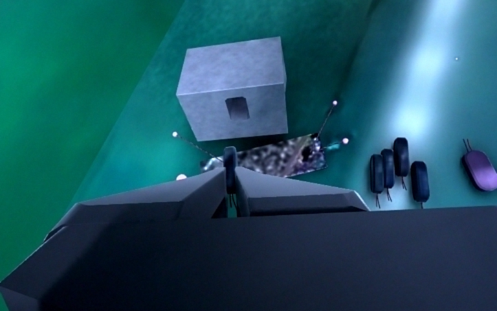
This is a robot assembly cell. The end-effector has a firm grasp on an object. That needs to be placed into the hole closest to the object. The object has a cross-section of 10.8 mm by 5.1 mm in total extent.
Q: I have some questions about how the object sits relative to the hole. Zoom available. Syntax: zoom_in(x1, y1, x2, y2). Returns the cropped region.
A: zoom_in(170, 60, 330, 220)
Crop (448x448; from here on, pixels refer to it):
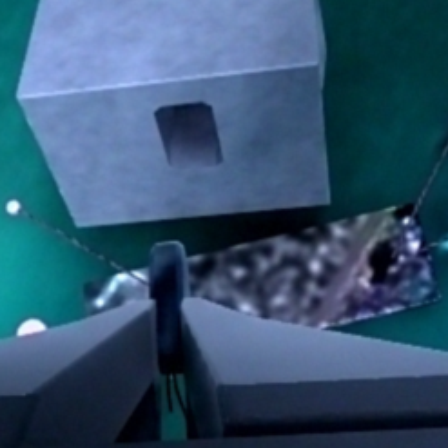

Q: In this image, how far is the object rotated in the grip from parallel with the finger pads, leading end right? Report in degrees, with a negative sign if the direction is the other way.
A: 0

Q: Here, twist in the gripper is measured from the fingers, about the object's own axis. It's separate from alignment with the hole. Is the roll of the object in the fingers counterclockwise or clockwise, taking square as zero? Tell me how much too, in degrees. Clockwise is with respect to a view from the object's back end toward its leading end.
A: 6° counterclockwise

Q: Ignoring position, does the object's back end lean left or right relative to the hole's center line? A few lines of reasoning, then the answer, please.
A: Leading end at (169, 250)
20 mm back along its center line: (171, 358)
If it were straight, that would be at (162, 358)
The difference has a component of 9.3 px right
At about 6.82 px/mm, that's 9.3 / 6.82 = 1.4 mm
Its back end leans asin(1.4 / 20) = 4° that way, so its leading end points left
Answer: right

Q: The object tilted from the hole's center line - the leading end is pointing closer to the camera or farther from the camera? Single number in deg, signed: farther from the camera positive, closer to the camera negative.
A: -1

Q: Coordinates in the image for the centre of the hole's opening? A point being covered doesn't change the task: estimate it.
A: (189, 137)

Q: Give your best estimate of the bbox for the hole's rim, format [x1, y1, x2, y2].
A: [154, 102, 222, 169]

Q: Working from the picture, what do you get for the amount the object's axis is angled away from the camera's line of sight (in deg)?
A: 53

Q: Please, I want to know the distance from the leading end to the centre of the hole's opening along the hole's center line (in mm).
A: 27.2

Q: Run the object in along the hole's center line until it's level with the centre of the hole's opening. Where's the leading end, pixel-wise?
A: (177, 132)

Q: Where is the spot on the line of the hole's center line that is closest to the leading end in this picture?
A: (183, 255)

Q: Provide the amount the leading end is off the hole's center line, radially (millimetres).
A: 2.4

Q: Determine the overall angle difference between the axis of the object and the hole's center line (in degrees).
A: 4
